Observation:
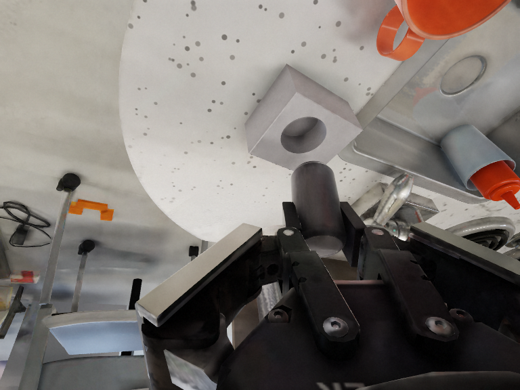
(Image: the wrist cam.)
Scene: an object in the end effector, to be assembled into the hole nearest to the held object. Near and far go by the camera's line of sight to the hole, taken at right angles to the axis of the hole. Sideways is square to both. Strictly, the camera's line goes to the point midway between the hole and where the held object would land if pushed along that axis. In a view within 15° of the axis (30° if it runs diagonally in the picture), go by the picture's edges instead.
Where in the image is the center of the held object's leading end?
[311, 174]
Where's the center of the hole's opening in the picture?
[303, 136]
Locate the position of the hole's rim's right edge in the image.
[326, 128]
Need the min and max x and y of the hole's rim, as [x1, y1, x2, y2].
[280, 116, 326, 153]
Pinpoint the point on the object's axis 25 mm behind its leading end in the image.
[315, 204]
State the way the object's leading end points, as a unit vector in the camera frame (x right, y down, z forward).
[0.03, -0.75, 0.66]
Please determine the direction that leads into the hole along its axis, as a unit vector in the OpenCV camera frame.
[-0.12, -0.78, 0.62]
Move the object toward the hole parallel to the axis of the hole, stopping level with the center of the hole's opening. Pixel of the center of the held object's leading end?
[304, 152]
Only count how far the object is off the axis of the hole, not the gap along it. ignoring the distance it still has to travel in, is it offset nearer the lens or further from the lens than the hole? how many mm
further from the lens, 14.8 mm
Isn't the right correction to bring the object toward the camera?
Yes
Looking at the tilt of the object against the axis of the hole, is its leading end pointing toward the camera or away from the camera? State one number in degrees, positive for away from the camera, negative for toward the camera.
6
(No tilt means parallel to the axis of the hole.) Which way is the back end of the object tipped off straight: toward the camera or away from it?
The back end is tipped toward the camera.
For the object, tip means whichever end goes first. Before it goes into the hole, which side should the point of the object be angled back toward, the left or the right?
It should be angled back toward the left.
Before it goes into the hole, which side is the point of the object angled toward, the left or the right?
It's angled toward the right.
